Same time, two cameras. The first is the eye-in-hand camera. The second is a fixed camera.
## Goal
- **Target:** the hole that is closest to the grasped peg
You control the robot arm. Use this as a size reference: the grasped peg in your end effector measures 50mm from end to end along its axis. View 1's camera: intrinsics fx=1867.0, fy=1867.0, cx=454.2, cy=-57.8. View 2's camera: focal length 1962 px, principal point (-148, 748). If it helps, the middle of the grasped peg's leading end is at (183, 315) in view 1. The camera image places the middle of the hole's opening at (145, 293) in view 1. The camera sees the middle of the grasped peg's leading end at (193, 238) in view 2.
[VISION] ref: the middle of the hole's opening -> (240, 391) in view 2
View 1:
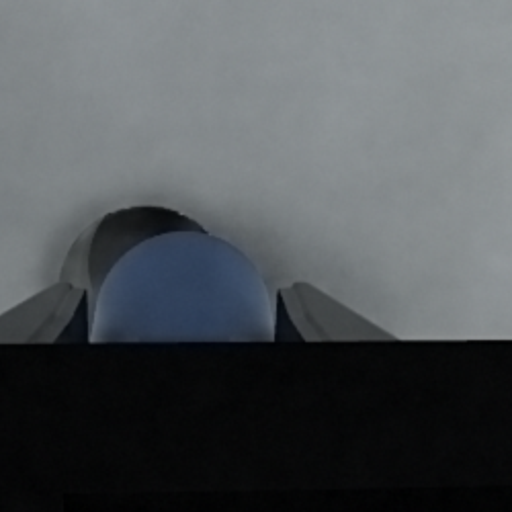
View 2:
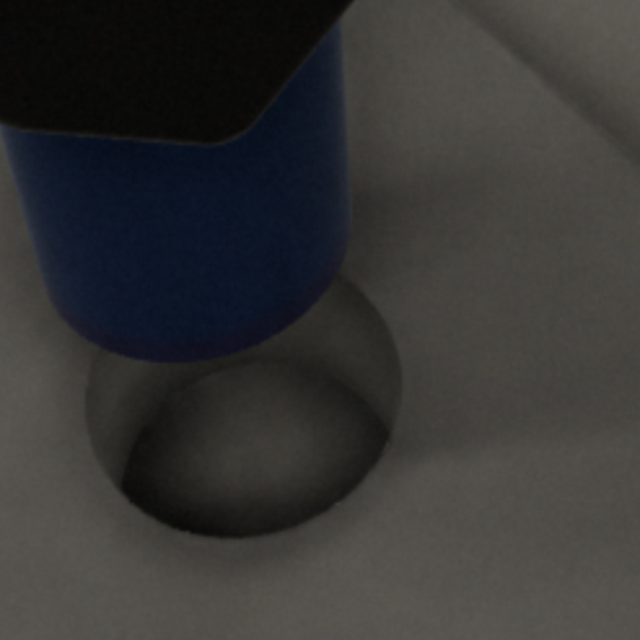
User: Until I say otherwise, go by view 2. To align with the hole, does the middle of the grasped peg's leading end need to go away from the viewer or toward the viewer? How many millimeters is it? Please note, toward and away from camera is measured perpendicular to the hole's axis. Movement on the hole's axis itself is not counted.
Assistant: 5 mm toward
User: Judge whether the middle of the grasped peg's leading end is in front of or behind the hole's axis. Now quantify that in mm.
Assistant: 5 mm behind
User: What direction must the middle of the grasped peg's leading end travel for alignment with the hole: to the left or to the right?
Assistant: right
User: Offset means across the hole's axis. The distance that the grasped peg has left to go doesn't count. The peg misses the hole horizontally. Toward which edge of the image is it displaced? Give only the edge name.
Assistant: left
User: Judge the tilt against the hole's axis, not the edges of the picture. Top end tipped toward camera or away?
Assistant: away
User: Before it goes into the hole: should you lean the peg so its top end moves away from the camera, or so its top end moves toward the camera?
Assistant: toward
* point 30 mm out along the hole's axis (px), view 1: (79, 371)
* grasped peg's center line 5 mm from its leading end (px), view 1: (182, 330)
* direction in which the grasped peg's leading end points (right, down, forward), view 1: [-0.13, -0.07, 0.99]
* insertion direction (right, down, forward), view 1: [0.01, -0.02, 1.00]
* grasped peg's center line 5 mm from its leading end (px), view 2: (181, 174)
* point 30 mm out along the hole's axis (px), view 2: (179, 71)
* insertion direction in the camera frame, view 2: [0.26, 0.26, 0.93]
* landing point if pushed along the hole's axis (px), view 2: (208, 315)
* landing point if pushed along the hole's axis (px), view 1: (197, 295)
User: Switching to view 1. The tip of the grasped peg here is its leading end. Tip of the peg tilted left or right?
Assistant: Left
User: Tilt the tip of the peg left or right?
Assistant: Right
